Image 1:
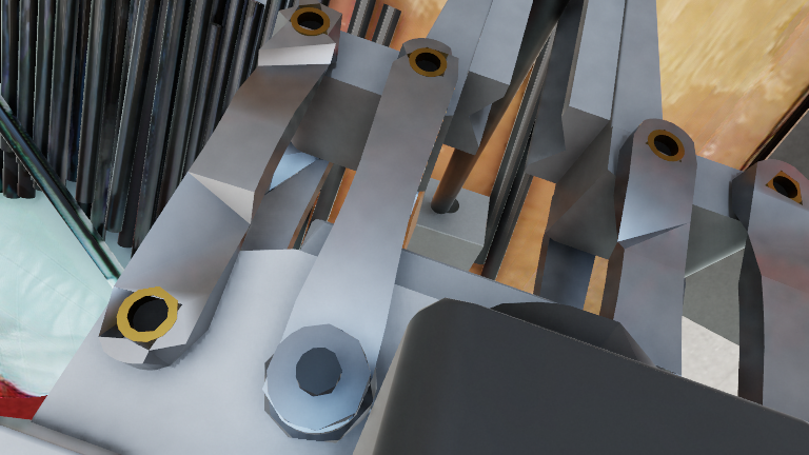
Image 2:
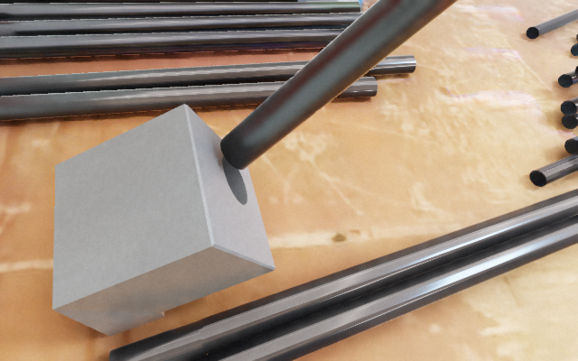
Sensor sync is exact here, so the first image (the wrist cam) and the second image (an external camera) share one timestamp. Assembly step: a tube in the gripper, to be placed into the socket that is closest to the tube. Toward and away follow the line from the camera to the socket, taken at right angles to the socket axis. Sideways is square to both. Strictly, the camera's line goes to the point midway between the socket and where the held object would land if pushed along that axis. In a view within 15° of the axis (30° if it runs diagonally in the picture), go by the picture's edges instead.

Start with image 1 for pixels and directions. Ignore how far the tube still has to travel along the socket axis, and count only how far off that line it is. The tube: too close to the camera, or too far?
Too close
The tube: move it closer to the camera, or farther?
Farther
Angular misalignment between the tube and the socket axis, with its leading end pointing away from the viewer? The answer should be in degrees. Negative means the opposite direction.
22
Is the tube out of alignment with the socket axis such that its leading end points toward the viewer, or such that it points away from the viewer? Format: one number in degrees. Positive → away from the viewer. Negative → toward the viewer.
22
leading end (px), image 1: (440, 205)
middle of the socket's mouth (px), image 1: (445, 202)
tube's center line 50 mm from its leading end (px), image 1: (458, 170)
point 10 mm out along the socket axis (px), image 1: (450, 191)
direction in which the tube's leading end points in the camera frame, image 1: [-0.10, 0.30, 0.95]
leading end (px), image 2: (234, 153)
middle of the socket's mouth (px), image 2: (235, 179)
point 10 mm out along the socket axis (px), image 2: (264, 166)
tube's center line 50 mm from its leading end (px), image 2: (377, 32)
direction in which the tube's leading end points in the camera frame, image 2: [-0.73, 0.51, 0.46]
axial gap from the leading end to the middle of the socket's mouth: 4.4 mm
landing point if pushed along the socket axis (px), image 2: (220, 159)
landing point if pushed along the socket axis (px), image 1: (438, 210)
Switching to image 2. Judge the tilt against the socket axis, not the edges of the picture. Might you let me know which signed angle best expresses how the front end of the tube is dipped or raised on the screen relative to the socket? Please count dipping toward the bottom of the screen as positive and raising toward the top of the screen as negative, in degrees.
+13°
